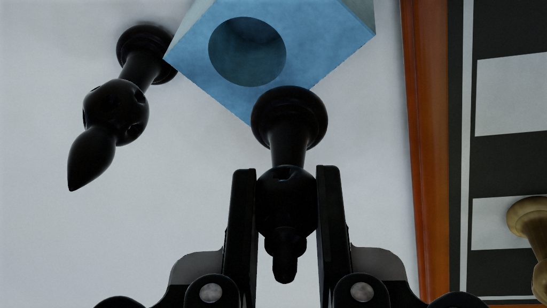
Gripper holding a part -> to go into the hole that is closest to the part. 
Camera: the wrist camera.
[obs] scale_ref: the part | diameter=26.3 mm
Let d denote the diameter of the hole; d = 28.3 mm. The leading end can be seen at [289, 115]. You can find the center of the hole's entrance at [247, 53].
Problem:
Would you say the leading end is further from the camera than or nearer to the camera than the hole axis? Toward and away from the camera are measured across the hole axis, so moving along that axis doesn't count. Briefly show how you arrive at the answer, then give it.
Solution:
Leading end at [289, 115], hole at [247, 53]
Gap along the axis ≈ 19.6 mm
Pushed straight in, it lands at [293, 84]
Its miss has a component of 20.1 px further from the camera
Scale that way ≈ 2.37 px/mm
Offset = 20.1 / 2.37 = 8.5 mm
=> Further

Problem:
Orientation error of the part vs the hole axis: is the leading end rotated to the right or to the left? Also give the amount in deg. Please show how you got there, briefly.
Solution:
Leading end at [289, 115]
50 mm back along its center line: [286, 226]
If it were straight, that would be at [273, 225]
The difference has a component of 12.6 px to the right
At about 3.7 px/mm, that's 12.6 / 3.7 = 3.4 mm
Its rear end leans asin(3.4 / 50) = 4° that way, so its leading end points to the left
=> 4 degrees left
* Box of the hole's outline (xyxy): [208, 16, 286, 86]
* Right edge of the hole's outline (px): [285, 62]
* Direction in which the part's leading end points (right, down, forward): [0.04, -0.65, 0.76]
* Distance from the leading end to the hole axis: 20.7 mm
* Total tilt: 4 degrees
